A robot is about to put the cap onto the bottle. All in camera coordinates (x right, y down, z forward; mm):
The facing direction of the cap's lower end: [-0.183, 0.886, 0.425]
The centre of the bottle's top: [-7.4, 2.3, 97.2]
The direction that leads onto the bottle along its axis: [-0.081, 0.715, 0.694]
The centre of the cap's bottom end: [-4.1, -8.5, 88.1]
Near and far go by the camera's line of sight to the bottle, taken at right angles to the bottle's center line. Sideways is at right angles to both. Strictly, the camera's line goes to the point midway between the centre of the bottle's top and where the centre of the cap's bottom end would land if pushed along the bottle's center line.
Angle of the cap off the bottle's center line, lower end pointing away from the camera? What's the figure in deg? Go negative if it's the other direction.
-18
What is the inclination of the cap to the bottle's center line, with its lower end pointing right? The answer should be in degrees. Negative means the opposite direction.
-6
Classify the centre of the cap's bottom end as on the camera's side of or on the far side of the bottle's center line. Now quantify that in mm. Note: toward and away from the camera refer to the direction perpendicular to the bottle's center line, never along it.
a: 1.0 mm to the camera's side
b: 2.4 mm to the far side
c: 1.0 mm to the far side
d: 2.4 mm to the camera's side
c
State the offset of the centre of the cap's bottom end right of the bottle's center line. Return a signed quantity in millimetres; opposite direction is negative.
2.1
